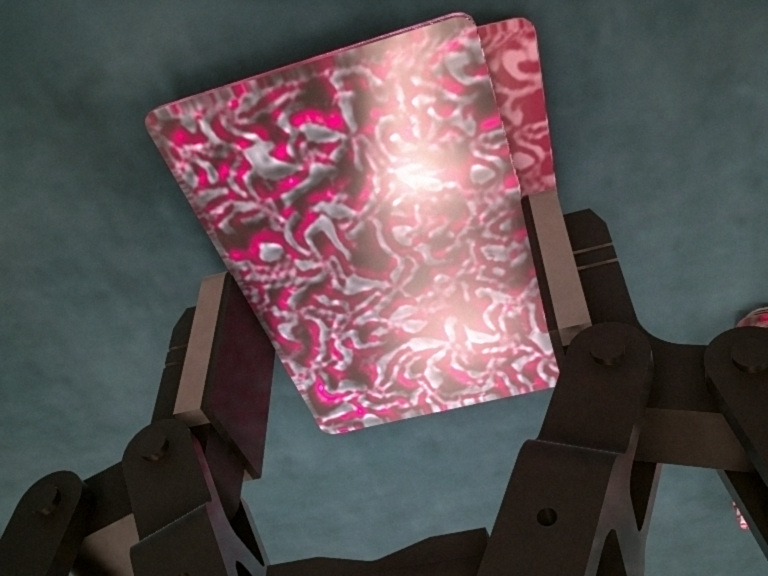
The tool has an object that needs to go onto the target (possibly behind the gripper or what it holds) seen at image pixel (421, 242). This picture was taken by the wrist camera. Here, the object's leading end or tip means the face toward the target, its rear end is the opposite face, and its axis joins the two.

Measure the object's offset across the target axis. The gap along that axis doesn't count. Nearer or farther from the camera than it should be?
nearer

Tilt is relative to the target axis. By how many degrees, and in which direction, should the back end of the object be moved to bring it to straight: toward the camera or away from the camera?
3°, away from the camera

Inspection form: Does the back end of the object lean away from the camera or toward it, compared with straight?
The back end leans 3° toward the camera.

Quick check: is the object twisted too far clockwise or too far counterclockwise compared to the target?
counterclockwise

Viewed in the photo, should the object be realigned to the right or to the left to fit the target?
Right

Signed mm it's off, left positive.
7.4 mm

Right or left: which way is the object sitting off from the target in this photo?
left
